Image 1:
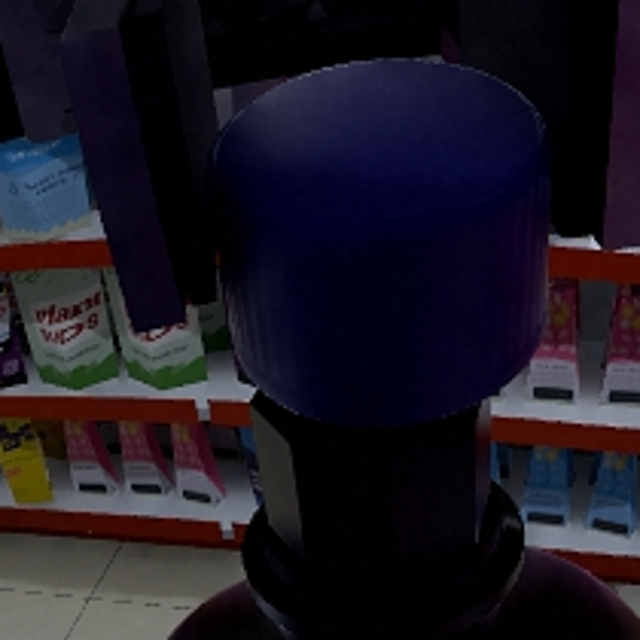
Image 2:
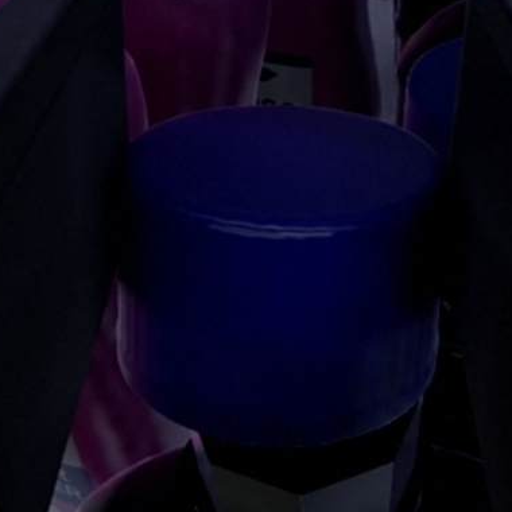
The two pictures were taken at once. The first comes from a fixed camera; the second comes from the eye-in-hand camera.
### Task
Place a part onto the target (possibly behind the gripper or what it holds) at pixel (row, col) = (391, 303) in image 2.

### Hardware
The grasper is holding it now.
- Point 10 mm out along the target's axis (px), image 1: [365, 288]
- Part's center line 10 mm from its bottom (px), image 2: [280, 251]

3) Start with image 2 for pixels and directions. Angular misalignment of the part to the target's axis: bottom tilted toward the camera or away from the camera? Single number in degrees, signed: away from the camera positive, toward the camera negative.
-16.0

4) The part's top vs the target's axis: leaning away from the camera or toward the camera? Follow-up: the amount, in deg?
16.0° away
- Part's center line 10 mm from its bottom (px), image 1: [382, 222]
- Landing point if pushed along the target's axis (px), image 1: [392, 380]
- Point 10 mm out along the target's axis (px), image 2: [299, 324]

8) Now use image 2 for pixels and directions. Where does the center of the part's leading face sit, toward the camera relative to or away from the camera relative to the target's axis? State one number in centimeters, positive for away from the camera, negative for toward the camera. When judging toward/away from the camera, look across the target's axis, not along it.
0.0
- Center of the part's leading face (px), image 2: [277, 347]
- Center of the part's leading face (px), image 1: [389, 310]

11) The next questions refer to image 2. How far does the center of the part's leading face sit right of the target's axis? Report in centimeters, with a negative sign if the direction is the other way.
-0.2

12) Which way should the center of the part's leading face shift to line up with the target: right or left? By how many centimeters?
0.2 cm right
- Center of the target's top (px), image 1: [371, 385]
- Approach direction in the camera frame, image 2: [0.04, 0.87, 0.49]

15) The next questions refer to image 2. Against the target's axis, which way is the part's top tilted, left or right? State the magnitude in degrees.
5.0° right

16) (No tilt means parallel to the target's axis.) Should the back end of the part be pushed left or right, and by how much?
Left, 5.0°
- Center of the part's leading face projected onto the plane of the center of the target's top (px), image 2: [280, 395]
